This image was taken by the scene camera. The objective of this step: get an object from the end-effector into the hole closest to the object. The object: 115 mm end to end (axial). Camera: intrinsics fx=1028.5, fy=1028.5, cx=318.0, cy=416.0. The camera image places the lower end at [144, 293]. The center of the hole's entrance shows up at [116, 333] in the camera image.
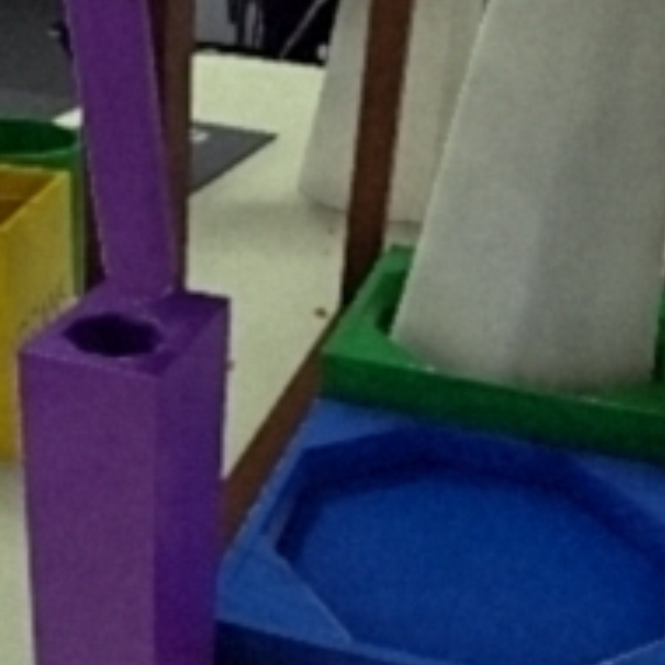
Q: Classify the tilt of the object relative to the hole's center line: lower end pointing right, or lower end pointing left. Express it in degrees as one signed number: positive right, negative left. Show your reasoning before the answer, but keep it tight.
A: Lower end at [144, 293]
30 mm back along its center line: [112, 53]
If it were straight, that would be at [146, 56]
The difference has a component of 33.4 px left
At about 8.62 px/mm, that's 33.4 / 8.62 = 3.9 mm
Its top leans asin(3.9 / 30) = 7° that way, so its lower end points right
=> 7

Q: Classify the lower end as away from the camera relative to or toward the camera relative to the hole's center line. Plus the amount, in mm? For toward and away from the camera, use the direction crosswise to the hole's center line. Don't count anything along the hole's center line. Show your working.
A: Lower end at [144, 293], hole at [116, 333]
Gap along the axis ≈ 7.3 mm
Pushed straight in, it lands at [143, 343]
Its miss has a component of 9.0 px toward the camera
Scale that way ≈ 3.11 px/mm
Offset = 9.0 / 3.11 = 2.9 mm
=> 2.9 mm toward

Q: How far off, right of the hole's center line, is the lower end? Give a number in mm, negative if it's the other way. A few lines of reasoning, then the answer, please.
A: Lower end at [144, 293], hole at [116, 333]
Gap along the axis ≈ 7.3 mm
Pushed straight in, it lands at [143, 343]
Its miss has a component of 26.8 px right
Scale that way ≈ 7.48 px/mm
Offset = 26.8 / 7.48 = 3.6 mm
=> 3.6

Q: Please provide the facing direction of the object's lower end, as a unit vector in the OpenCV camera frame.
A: [0.05, 0.90, 0.44]

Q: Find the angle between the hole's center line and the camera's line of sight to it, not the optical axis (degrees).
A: 65

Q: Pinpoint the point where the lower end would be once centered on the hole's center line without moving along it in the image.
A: [116, 284]

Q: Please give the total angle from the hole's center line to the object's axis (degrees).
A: 8
